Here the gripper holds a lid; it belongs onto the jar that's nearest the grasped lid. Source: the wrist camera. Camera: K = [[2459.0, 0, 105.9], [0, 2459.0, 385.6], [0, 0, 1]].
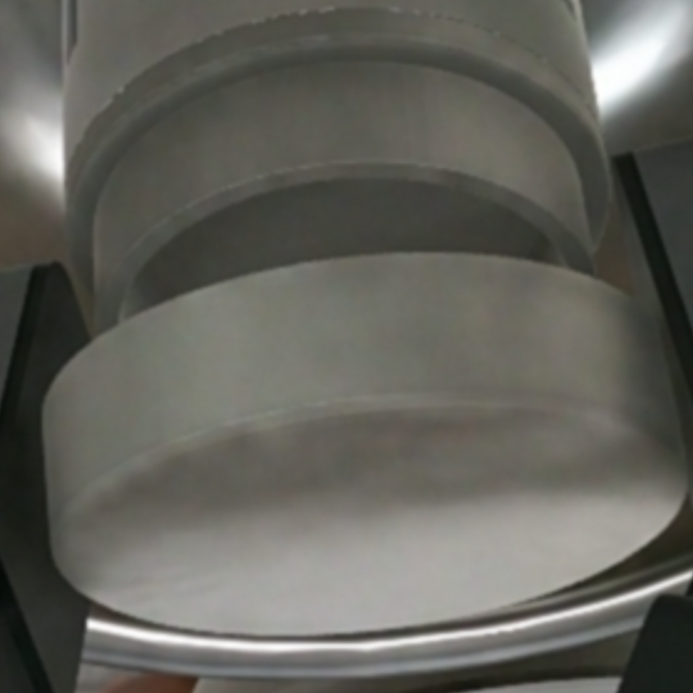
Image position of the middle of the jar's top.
(346, 328)
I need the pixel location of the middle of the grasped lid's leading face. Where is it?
(351, 395)
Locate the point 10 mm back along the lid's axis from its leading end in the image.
(365, 508)
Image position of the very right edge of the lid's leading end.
(664, 358)
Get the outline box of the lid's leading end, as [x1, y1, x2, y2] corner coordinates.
[41, 251, 664, 510]
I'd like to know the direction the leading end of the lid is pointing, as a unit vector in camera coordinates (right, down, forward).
[-0.07, -0.91, 0.41]
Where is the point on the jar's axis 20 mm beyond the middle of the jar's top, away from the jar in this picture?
(364, 525)
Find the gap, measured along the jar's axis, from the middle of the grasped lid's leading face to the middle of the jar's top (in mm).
9.2 mm
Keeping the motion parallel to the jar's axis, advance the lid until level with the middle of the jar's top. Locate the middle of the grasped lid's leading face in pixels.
(342, 307)
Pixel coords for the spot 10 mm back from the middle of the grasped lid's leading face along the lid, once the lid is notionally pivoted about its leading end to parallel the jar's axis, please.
(360, 497)
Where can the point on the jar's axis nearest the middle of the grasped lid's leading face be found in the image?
(354, 416)
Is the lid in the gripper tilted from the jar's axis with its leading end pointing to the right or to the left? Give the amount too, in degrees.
left, 2°
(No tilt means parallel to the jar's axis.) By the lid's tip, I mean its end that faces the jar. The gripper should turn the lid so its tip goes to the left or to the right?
So the tip goes to the right.
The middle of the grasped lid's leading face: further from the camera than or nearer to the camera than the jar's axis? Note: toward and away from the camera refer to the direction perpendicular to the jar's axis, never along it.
nearer
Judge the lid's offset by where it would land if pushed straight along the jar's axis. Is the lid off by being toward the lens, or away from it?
Toward the lens, 3.0 mm.
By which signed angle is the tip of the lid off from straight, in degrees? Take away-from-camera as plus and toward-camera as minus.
-12°
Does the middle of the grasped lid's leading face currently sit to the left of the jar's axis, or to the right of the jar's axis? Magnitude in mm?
left, 0.1 mm
